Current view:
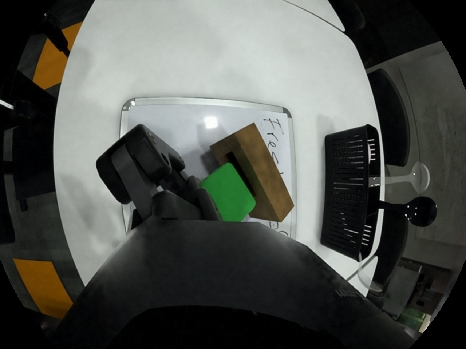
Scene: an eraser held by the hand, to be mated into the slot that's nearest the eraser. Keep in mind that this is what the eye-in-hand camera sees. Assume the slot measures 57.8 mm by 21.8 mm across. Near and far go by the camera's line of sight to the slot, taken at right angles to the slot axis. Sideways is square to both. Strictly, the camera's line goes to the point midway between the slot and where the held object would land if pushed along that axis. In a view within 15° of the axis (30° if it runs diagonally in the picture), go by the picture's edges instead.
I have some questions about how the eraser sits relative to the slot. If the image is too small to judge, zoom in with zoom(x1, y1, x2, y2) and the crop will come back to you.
zoom(180, 110, 280, 210)
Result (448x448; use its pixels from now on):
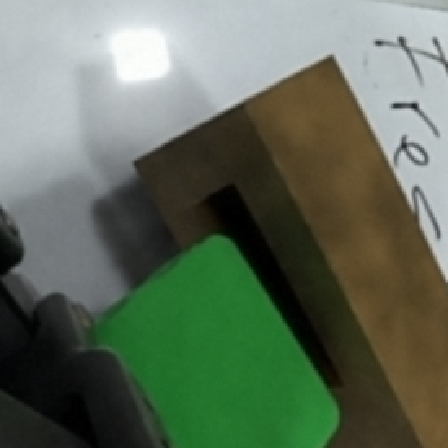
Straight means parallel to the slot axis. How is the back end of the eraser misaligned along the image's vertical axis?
Tilted down
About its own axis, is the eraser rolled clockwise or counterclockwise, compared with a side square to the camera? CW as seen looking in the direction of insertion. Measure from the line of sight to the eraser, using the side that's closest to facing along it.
Clockwise
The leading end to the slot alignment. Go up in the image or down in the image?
Up
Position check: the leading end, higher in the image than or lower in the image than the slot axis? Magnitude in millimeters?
Lower, 7.2 mm
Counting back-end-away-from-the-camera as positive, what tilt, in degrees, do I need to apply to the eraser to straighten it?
4 degrees
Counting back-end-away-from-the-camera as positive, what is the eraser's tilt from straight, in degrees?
-4 degrees
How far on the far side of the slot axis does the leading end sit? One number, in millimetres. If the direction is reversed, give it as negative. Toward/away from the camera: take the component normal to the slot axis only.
-0.7
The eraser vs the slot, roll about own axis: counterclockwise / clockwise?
Counterclockwise
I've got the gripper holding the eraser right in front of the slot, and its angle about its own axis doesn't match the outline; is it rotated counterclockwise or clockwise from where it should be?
It's rotated 4° counterclockwise from where it should be.
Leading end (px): [263, 331]
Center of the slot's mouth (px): [265, 292]
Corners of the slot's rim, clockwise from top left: [188, 201], [234, 183], [345, 387], [292, 386]
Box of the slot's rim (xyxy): [188, 183, 345, 387]
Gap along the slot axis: 7.9 mm
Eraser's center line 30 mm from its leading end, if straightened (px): [174, 404]
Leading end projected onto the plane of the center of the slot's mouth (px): [285, 314]
